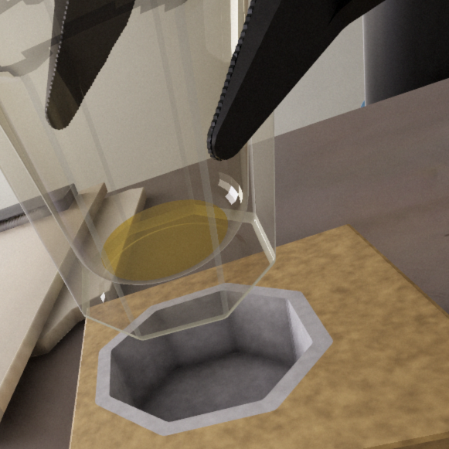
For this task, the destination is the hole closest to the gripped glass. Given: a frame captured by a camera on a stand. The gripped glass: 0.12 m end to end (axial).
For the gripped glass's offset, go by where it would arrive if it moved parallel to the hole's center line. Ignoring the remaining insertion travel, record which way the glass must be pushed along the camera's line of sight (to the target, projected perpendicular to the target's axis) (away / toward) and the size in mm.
Toward, 12.4 mm

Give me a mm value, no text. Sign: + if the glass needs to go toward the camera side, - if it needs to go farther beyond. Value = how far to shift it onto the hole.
12.4

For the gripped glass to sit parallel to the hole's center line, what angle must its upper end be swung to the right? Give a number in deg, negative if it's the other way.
-1.2

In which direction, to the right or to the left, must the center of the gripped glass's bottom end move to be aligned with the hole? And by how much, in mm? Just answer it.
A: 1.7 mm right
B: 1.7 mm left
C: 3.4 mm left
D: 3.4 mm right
A

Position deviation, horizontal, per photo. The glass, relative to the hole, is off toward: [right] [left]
Left

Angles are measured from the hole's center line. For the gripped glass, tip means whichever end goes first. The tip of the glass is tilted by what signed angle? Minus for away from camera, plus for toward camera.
-10.7°

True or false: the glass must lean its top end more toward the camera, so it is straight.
False
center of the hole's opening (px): (199, 346)
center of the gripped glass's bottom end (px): (170, 270)
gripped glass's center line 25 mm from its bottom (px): (151, 200)
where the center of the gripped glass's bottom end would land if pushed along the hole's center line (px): (188, 328)
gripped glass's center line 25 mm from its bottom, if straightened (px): (147, 195)
